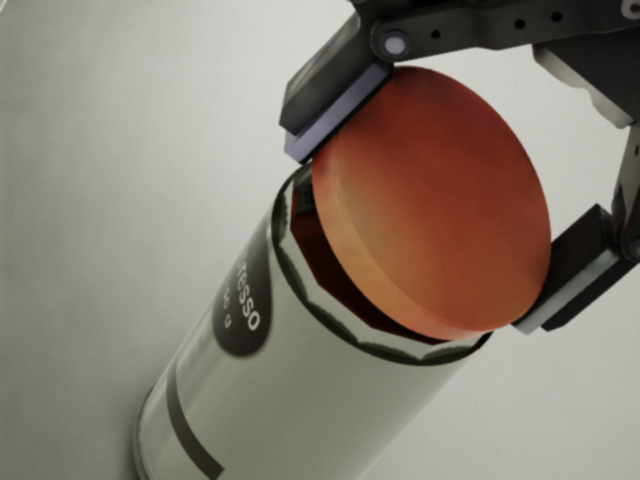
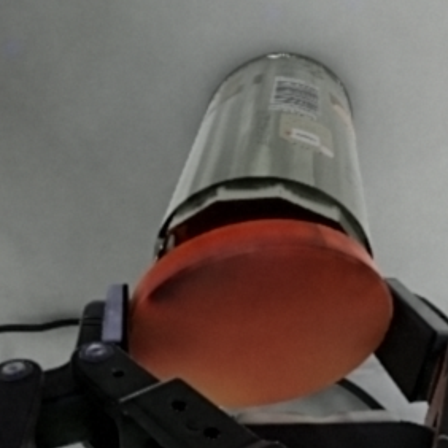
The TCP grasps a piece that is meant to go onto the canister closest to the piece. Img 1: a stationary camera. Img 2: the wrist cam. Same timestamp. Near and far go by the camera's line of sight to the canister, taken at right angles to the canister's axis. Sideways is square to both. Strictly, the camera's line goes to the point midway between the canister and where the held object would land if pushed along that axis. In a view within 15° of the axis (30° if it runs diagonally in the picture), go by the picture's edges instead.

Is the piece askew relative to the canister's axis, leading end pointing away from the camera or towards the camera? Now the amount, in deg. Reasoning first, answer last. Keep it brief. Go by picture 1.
Leading end at [424, 207]
10 mm back along its center line: [448, 194]
If it were straight, that would be at [440, 186]
The difference has a component of 0.8 px towards the camera
At about 2.51 px/mm, that's 0.8 / 2.51 = 0.3 mm
Its rear end leans asin(0.3 / 10) = 2° that way, so its leading end points away from the camera
Answer: away, 2 degrees
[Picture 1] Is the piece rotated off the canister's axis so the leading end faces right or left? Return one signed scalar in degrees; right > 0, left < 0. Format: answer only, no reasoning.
-16
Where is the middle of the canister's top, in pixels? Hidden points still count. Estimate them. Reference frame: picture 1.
[403, 237]
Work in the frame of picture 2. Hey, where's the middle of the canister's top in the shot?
[255, 289]
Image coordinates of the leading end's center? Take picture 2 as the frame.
[250, 316]
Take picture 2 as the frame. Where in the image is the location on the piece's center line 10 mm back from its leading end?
[256, 342]
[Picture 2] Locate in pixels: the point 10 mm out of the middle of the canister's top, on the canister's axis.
[252, 309]
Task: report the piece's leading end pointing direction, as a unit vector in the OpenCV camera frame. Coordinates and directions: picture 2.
[-0.03, -0.75, 0.66]
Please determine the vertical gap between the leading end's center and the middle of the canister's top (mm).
13.6 mm
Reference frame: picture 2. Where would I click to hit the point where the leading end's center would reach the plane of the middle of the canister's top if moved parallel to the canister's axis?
[254, 288]
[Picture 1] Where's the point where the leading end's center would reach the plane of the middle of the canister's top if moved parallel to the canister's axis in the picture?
[402, 236]
